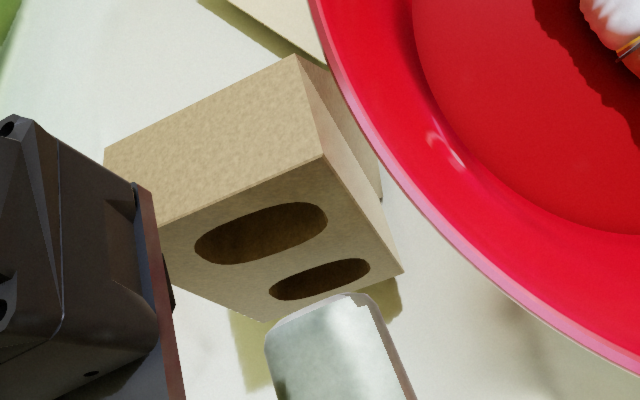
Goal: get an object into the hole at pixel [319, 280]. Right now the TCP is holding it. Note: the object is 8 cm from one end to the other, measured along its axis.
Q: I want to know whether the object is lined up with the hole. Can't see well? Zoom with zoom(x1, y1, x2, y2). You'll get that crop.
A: zoom(150, 80, 470, 400)
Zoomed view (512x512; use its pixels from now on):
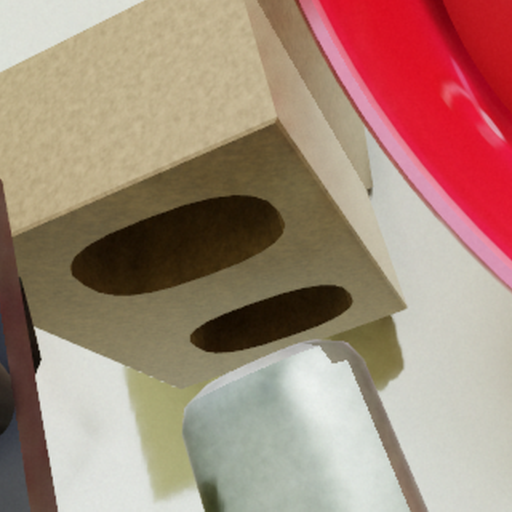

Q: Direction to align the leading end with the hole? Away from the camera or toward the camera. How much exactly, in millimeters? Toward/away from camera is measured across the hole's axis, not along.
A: away, 20.0 mm

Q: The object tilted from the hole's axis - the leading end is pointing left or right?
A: left

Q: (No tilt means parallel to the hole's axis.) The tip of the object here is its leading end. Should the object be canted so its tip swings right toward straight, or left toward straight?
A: Right

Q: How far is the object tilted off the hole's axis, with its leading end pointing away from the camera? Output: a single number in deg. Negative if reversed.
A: -7.7
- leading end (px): (263, 366)
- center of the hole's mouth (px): (271, 321)
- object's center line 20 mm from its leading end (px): (292, 449)
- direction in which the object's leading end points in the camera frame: [-0.35, -0.84, 0.41]
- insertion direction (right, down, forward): [-0.21, -0.82, 0.54]
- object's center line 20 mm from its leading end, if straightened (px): (281, 451)
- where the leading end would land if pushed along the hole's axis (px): (247, 295)
